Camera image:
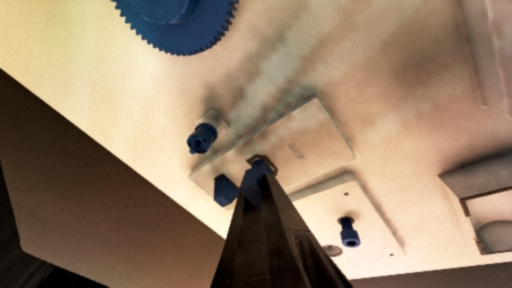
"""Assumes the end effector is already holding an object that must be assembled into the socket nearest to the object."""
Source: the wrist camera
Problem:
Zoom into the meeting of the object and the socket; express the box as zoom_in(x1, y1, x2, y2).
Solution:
zoom_in(210, 110, 310, 210)
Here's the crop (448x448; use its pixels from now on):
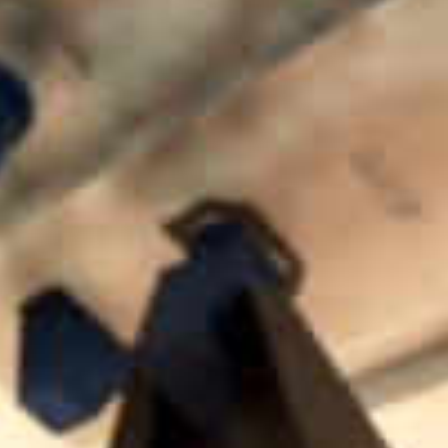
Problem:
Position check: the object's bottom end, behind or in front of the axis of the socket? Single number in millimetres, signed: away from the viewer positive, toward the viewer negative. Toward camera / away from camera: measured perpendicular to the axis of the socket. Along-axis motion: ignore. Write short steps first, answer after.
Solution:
Leading end at (245, 259), socket at (241, 255)
Gap along the axis ≈ 3.3 mm
Pushed straight in, it lands at (247, 245)
Its miss has a component of 11.6 px toward the viewer
Scale that way ≈ 4.76 px/mm
Offset = 11.6 / 4.76 = 2.4 mm
Answer: -2.4
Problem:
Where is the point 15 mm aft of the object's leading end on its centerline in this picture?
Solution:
(227, 330)
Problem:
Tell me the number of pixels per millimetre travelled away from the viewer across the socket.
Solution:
4.7
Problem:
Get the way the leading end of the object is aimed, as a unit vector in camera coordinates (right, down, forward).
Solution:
[0.21, -0.56, 0.80]
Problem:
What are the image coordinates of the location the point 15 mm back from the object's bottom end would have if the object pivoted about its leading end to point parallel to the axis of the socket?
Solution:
(232, 330)
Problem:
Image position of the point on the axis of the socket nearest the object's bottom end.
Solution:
(238, 269)
